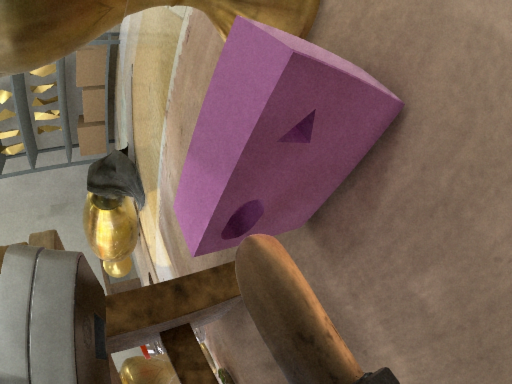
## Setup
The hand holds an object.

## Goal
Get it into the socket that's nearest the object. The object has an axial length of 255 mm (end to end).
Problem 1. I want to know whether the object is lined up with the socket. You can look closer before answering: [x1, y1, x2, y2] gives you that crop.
[110, 124, 370, 384]
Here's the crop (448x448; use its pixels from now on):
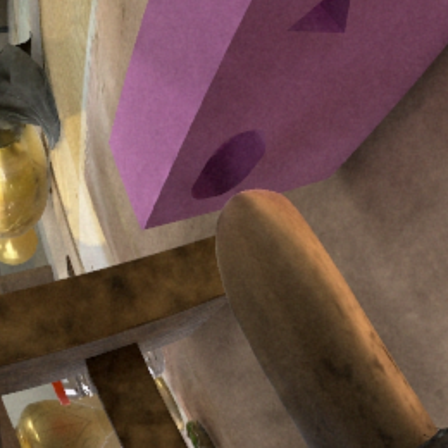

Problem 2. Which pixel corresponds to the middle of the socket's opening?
(230, 167)

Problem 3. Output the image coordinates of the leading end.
(235, 197)

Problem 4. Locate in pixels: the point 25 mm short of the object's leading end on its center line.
(282, 282)

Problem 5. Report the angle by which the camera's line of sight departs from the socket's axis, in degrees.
67 deg

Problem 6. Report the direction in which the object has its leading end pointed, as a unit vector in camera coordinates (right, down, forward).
[-0.46, -0.75, 0.47]

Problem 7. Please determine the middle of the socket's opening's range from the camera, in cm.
11.5 cm

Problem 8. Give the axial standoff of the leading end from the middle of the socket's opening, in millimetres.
9.1 mm

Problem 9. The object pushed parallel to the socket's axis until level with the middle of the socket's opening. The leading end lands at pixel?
(220, 169)

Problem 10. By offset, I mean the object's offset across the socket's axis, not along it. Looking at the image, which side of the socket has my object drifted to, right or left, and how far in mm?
Left, 2.8 mm

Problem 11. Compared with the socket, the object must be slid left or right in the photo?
Right

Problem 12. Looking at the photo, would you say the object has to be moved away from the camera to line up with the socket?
Yes

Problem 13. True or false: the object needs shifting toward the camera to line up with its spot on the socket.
False
